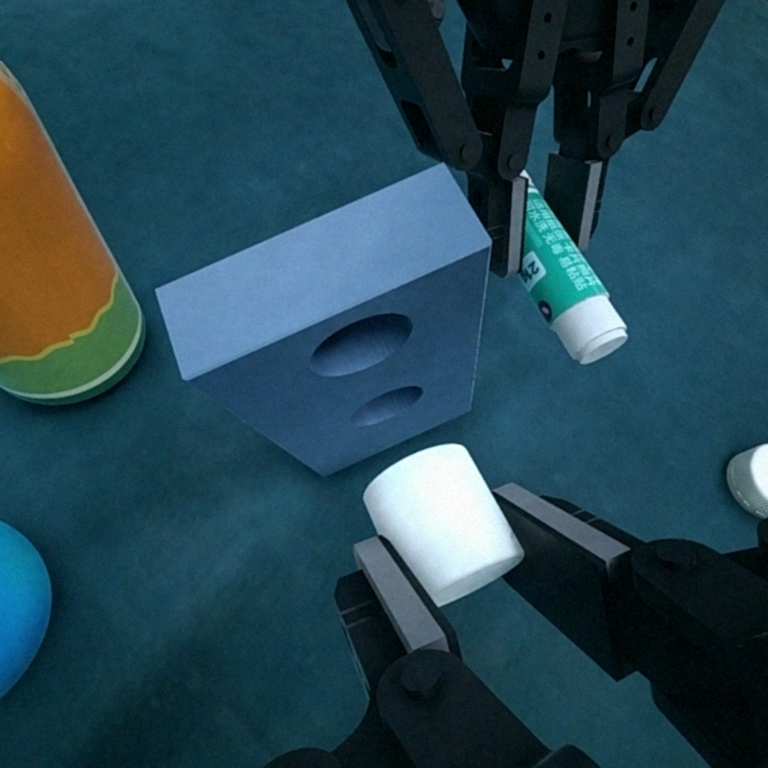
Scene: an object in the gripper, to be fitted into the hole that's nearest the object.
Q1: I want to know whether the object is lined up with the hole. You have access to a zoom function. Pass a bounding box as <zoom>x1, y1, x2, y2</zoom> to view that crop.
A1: <zoom>200, 220, 610, 630</zoom>
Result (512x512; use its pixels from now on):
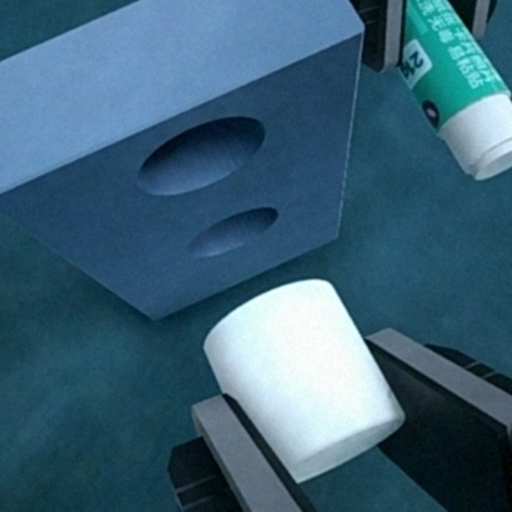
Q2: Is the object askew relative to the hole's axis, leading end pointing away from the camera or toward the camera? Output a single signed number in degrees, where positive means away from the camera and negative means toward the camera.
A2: +10
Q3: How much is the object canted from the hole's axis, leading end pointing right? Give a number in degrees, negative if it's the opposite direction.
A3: -2
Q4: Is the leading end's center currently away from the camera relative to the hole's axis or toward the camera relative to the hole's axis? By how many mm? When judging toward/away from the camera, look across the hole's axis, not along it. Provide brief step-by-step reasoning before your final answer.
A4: Leading end at [269, 319], hole at [202, 158]
Gap along the axis ≈ 31.9 mm
Pushed straight in, it lands at [200, 169]
Its miss has a component of 9.0 px away from the camera
Scale that way ≈ 2.18 px/mm
Offset = 9.0 / 2.18 = 4.1 mm
Answer: Away, 4.1 mm
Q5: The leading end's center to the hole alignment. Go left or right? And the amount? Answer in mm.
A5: Right, 1.1 mm
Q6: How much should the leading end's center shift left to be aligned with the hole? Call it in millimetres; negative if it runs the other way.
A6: -1.1
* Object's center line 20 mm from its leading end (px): [322, 426]
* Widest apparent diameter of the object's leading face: 142 px
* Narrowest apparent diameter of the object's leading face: 48 px
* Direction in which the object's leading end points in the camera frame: [-0.40, -0.77, 0.50]
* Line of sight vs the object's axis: 71°
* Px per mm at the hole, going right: 5.3
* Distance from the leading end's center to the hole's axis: 4.3 mm
